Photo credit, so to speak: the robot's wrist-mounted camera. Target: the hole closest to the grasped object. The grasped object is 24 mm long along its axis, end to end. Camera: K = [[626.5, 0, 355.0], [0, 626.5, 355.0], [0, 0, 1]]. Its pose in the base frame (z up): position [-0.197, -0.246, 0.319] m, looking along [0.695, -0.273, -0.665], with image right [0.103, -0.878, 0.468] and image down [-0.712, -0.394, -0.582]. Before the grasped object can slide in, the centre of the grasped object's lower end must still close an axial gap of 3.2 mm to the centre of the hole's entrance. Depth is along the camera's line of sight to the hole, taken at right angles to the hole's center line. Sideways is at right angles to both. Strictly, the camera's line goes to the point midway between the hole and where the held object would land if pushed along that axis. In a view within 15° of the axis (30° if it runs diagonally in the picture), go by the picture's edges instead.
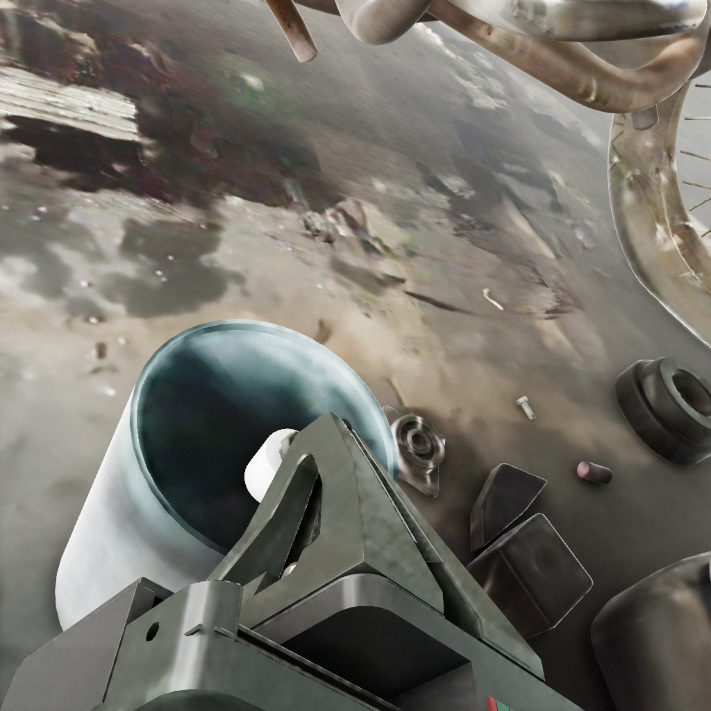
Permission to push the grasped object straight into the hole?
Not yet. Tilt the grasped object's top 19° left, pivoting on its bottom. Move the grasped object 1.8 mm right and 1.1 mm away from the camera. Then guide it straight in.

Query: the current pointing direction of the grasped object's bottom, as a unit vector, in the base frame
[0.13, 0.29, -0.95]

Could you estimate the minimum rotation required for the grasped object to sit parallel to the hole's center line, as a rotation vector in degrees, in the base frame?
[-17, 8, 0]

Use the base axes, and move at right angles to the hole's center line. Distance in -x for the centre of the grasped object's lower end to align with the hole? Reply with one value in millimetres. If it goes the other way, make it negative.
-0.3

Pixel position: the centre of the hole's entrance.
[293, 454]

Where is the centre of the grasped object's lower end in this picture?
[291, 448]

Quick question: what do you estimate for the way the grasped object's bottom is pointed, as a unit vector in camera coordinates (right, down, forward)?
[-0.69, 0.34, 0.64]

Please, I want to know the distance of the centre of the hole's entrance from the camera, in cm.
19.6 cm

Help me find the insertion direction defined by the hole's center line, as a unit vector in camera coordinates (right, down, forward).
[-0.47, 0.58, 0.67]

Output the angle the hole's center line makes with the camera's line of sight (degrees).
38°

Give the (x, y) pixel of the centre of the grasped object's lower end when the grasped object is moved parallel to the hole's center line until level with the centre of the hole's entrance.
[287, 453]

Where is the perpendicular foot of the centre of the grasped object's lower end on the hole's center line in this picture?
[297, 449]
